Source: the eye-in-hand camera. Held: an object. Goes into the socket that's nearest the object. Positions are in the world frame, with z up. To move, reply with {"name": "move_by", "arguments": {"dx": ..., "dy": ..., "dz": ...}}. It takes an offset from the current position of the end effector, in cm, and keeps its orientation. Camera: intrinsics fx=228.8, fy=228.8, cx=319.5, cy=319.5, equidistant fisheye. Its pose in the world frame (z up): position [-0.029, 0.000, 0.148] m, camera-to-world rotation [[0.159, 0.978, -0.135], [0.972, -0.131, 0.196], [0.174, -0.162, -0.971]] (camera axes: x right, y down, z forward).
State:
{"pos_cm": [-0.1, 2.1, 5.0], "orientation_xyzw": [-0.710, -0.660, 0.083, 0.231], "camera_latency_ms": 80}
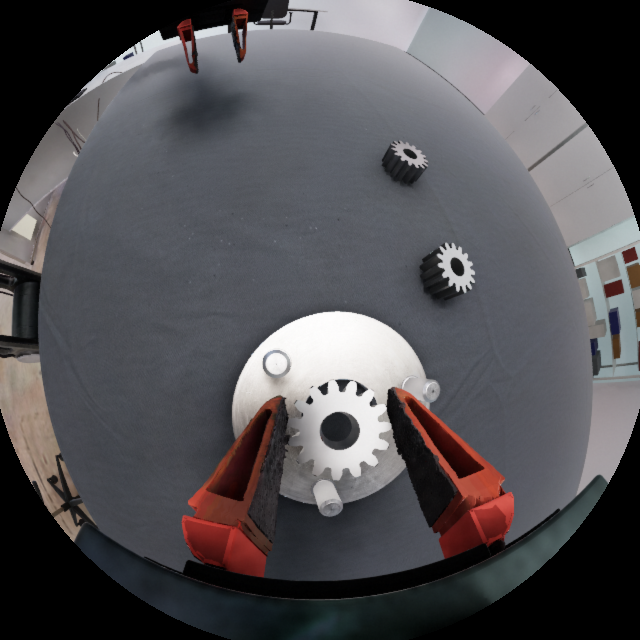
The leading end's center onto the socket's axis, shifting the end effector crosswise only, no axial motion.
{"name": "move_by", "arguments": {"dx": 0.6, "dy": 1.0, "dz": 0.0}}
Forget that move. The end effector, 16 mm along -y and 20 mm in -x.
{"name": "move_by", "arguments": {"dx": -2.0, "dy": -1.6, "dz": 0.0}}
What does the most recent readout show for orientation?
[-0.710, -0.660, 0.083, 0.231]
